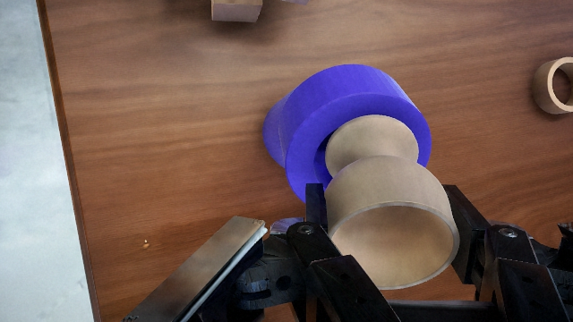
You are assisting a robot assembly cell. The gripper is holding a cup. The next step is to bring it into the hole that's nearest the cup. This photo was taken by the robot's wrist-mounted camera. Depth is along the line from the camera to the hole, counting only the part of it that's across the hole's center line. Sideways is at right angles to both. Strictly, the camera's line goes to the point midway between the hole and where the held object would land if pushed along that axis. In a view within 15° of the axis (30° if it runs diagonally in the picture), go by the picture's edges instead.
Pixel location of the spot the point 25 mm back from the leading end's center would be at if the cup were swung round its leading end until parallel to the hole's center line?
(387, 185)

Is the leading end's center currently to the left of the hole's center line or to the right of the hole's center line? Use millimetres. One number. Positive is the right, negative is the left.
6.4

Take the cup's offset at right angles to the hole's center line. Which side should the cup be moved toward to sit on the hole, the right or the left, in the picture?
left

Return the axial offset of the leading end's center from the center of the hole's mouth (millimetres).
4.3 mm

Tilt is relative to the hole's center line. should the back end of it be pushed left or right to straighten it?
right

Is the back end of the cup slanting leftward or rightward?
It slants leftward.

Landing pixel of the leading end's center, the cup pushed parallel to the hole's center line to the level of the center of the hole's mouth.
(367, 147)

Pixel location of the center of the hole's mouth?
(358, 160)

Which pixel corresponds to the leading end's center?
(370, 152)

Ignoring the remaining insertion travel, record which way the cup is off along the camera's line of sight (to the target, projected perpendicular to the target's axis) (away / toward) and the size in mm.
Toward, 5.0 mm

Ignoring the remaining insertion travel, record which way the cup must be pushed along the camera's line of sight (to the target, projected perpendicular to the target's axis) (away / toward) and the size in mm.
Away, 5.0 mm

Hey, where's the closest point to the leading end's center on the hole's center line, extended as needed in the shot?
(361, 165)

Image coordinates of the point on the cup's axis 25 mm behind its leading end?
(377, 188)
